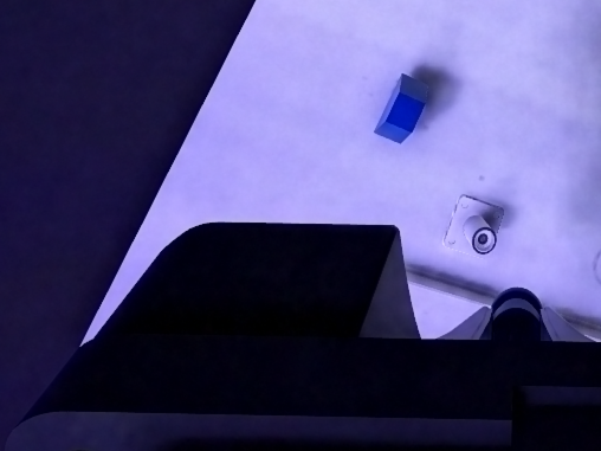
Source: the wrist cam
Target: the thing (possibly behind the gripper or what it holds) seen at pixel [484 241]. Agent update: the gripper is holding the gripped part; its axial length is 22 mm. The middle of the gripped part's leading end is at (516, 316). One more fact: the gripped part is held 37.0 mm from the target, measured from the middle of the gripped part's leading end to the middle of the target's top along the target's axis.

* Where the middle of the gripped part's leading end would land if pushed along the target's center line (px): (484, 267)

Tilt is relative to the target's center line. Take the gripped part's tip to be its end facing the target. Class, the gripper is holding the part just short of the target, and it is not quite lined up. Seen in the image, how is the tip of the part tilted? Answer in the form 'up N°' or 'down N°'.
down 4°

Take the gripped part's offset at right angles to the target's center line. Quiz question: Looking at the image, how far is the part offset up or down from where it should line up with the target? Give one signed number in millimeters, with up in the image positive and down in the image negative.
-8.1 mm

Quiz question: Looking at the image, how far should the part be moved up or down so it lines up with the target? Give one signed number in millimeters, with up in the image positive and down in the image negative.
+8.1 mm
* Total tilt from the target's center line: 17°
